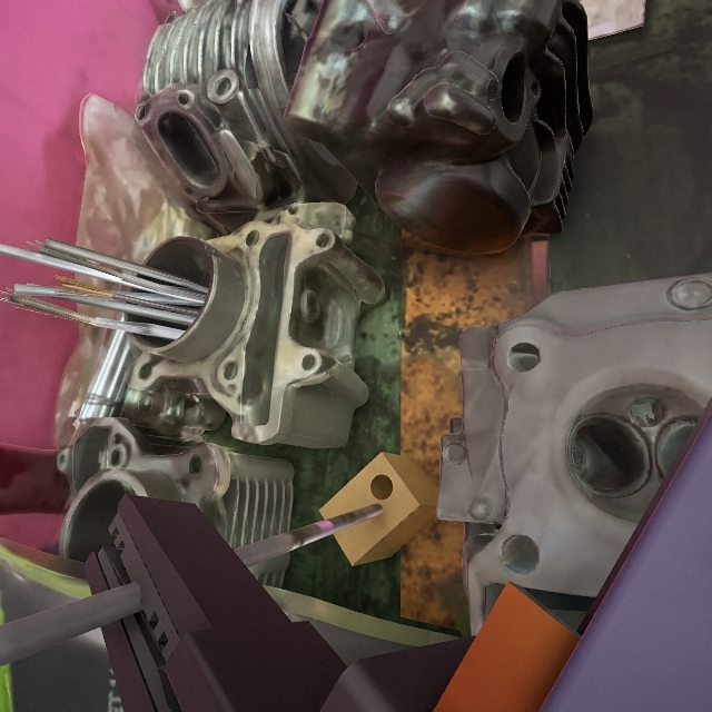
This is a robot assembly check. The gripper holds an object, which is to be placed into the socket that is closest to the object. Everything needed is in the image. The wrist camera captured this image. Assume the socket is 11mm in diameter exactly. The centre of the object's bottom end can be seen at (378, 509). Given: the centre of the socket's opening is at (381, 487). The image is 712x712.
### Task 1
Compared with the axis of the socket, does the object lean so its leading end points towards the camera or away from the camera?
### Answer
Away

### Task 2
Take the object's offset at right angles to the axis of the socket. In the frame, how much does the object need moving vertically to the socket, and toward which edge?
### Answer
9.3 mm, toward the top edge

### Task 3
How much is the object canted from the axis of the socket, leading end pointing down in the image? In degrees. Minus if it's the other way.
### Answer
-5

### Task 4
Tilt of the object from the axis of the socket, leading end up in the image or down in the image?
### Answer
Up
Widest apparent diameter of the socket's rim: 26 px
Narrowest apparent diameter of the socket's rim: 22 px
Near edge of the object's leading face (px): (383, 509)
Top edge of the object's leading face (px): (378, 502)
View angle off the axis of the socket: 25 deg
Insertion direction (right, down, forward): [0.47, 0.26, 0.84]
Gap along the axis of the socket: 2.2 mm
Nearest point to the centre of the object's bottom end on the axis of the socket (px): (379, 487)
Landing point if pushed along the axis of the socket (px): (380, 508)
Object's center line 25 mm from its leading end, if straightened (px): (350, 510)
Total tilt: 10 deg
